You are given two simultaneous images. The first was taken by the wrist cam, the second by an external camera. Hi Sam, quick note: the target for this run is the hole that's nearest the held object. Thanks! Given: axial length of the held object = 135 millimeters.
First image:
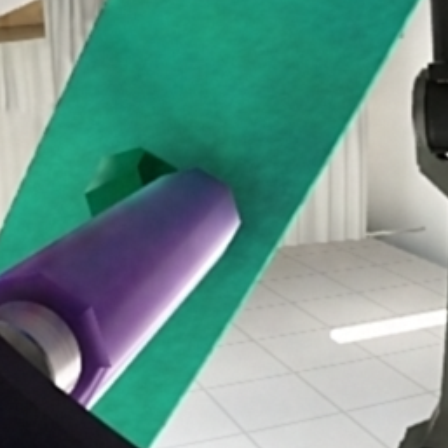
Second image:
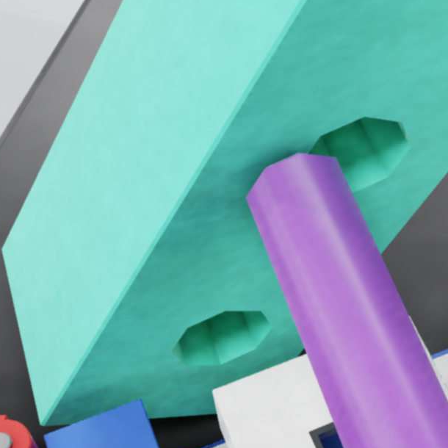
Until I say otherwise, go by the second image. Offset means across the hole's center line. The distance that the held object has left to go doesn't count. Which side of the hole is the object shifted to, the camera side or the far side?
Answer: The camera side, 4.7 mm.
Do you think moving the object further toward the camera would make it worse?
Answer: Yes
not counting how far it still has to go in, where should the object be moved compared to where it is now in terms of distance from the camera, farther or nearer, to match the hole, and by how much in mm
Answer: farther, 4.7 mm
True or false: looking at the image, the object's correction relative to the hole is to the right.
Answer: True
